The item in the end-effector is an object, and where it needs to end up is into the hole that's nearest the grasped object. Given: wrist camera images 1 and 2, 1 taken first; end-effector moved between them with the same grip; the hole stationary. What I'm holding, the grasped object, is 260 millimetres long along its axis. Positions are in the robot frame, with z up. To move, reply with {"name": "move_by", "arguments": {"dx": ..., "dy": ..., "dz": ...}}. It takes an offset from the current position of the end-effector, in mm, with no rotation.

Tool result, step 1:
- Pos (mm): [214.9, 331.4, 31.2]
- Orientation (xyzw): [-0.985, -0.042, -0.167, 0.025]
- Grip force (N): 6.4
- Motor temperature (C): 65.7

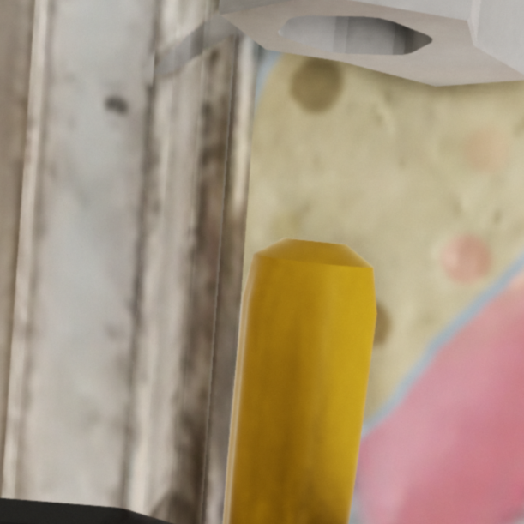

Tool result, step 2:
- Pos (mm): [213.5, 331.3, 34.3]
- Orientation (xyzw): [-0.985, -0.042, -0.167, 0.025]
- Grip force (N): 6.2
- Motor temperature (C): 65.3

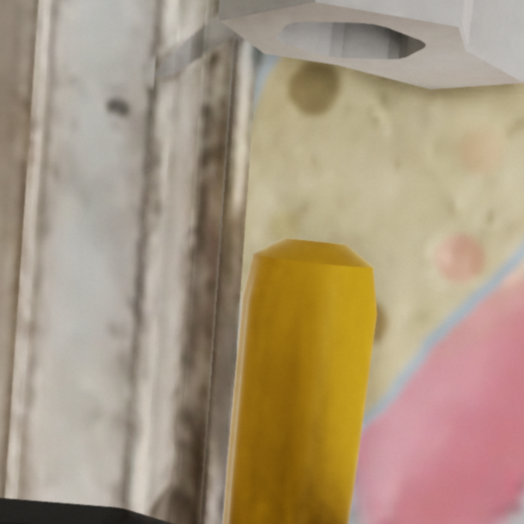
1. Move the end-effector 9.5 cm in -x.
{"name": "move_by", "arguments": {"dx": -95.0, "dy": 0.0, "dz": 0.0}}
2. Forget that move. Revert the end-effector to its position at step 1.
{"name": "move_by", "arguments": {"dx": 1.4, "dy": 0.1, "dz": -3.1}}
